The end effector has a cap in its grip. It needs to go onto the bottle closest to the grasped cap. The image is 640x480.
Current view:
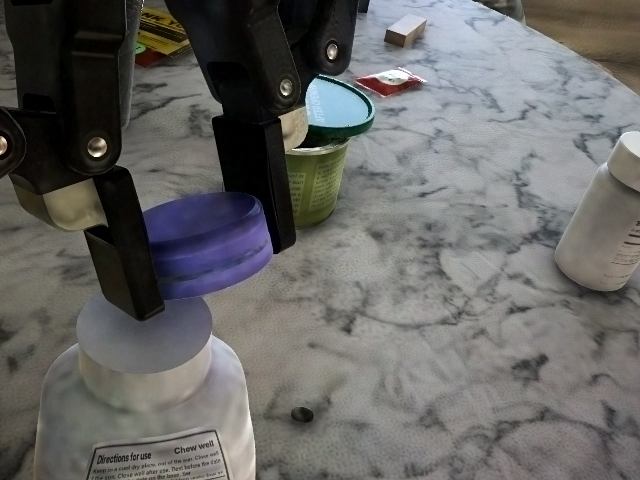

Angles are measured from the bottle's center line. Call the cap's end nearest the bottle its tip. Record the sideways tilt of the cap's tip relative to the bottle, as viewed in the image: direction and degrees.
Right, 16°

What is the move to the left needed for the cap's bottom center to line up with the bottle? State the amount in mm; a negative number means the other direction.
14.4

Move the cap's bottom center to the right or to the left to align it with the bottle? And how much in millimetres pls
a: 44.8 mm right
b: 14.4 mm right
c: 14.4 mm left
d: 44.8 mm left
c

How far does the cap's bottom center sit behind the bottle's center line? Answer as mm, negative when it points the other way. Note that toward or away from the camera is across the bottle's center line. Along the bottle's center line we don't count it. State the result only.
9.7

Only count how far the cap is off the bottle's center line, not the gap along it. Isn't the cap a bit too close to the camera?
No

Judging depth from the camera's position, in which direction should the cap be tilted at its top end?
Toward the camera's position

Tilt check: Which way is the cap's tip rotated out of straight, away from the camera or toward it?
The tip is rotated 21° toward the camera.
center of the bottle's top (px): (146,321)
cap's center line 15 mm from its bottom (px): (188,215)
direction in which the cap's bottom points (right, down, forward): [0.17, 0.91, 0.37]
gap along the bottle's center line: 11.6 mm
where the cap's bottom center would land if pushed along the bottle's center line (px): (200,296)
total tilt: 26°
